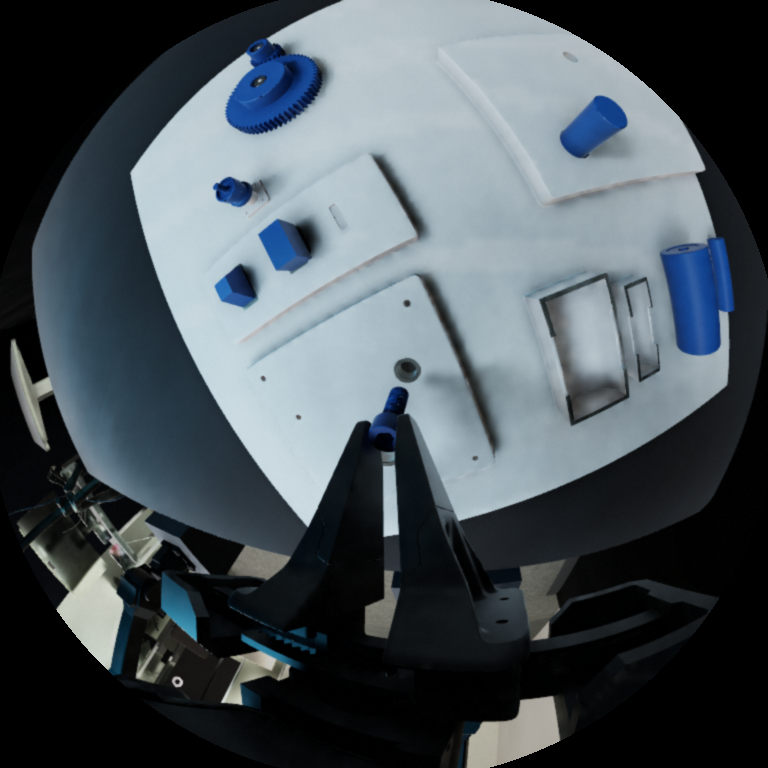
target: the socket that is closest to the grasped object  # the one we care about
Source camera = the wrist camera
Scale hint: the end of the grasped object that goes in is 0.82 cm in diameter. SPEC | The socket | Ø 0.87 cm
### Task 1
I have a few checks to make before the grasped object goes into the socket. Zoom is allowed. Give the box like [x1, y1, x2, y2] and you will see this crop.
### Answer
[330, 330, 450, 450]
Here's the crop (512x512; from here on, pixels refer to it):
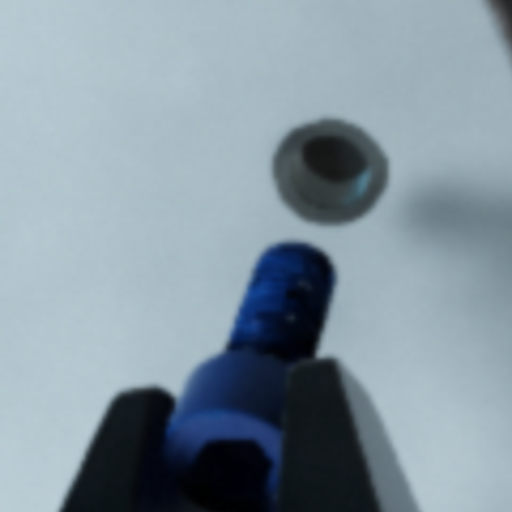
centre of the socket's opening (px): (329, 173)
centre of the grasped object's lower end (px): (296, 272)
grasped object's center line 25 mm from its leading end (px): (244, 440)
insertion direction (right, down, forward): [0.17, -0.36, 0.92]
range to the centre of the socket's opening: 13.2 cm
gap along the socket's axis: 17.1 mm
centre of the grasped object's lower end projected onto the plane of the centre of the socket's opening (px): (313, 213)
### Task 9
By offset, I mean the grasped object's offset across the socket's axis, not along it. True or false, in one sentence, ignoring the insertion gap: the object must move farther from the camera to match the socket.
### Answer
False, it must not move farther from the camera.
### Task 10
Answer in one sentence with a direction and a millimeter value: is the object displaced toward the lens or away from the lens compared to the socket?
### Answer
It is displaced 5.2 mm away from the lens.
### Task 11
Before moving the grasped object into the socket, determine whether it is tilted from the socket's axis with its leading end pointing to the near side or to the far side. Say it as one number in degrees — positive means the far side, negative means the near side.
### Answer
-12
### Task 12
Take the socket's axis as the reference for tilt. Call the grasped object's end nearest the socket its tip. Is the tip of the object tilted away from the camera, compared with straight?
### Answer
No
